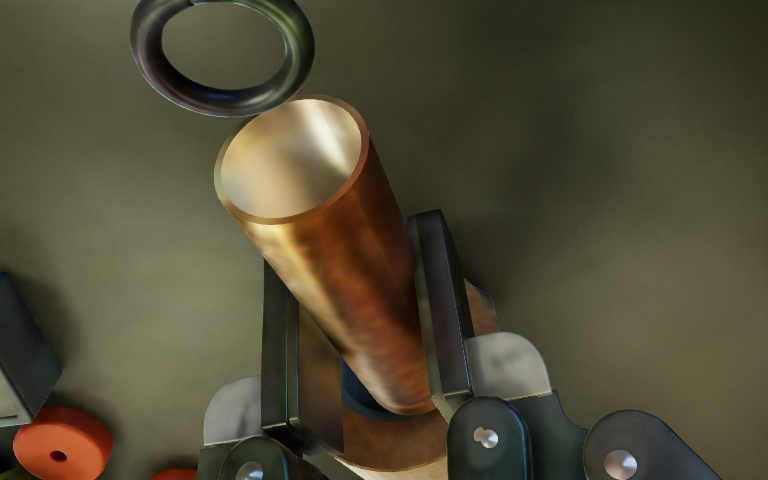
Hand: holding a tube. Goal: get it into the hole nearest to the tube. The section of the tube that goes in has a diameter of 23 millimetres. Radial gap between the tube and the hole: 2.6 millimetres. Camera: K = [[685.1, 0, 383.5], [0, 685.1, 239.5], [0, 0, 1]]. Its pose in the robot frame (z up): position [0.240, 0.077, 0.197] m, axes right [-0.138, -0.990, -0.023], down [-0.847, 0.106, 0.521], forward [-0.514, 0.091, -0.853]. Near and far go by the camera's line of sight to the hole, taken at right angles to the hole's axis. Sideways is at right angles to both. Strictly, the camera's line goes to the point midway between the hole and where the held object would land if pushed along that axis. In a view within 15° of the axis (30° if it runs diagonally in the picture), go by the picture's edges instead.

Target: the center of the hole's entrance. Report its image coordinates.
(391, 356)
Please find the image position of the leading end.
(412, 368)
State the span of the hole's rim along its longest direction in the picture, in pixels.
113 px
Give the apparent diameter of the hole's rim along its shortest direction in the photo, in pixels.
105 px
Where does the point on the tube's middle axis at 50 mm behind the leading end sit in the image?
(354, 268)
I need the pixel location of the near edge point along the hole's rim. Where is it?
(418, 403)
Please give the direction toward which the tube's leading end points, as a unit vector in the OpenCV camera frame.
[0.24, 0.51, 0.82]
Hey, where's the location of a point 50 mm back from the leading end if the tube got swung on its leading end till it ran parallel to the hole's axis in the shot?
(364, 283)
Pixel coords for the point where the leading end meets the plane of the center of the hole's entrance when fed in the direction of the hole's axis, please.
(415, 374)
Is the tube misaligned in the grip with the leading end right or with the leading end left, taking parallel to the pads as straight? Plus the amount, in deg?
left, 1 degree
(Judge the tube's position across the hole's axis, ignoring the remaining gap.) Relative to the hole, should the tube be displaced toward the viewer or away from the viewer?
Away from the viewer
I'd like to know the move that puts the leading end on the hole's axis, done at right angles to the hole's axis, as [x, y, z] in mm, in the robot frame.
[2.3, 5.8, -4.8]
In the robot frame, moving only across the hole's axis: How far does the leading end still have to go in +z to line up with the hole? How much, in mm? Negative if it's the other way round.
-4.8
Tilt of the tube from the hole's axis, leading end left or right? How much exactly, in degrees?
0 degrees
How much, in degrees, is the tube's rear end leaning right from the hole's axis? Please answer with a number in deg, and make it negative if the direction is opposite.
0
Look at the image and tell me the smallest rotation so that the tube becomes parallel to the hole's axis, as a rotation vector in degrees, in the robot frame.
[1, -4, -2]
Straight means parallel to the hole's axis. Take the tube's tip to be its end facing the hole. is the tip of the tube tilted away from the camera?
no
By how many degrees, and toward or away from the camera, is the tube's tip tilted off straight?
4 degrees, toward the camera.
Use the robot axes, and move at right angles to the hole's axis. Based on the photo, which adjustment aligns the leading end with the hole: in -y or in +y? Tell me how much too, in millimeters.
+y, 5.8 mm
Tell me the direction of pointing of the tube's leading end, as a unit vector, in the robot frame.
[-0.89, -0.11, -0.44]
